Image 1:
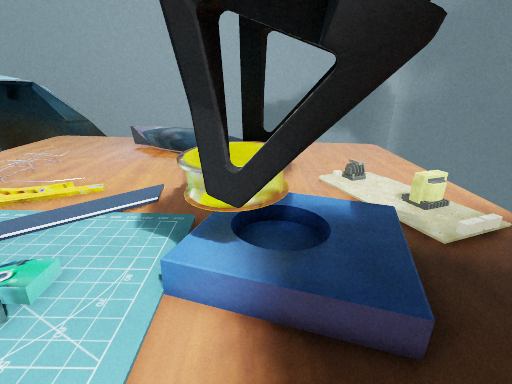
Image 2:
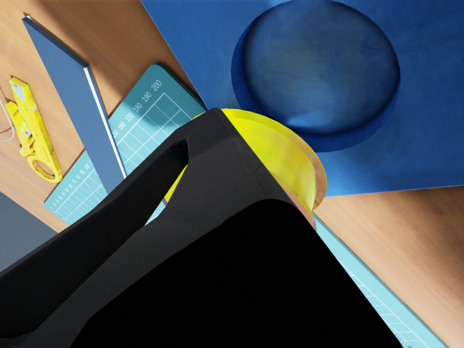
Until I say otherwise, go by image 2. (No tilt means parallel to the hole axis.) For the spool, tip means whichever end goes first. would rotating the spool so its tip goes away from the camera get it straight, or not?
yes

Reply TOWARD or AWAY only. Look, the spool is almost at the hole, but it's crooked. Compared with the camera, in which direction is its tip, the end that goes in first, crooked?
TOWARD

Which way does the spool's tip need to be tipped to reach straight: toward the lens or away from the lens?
Away from the lens, by 4.7°.

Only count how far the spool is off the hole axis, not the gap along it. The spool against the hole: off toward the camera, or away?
away

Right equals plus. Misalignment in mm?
-5 mm

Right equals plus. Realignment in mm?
5 mm
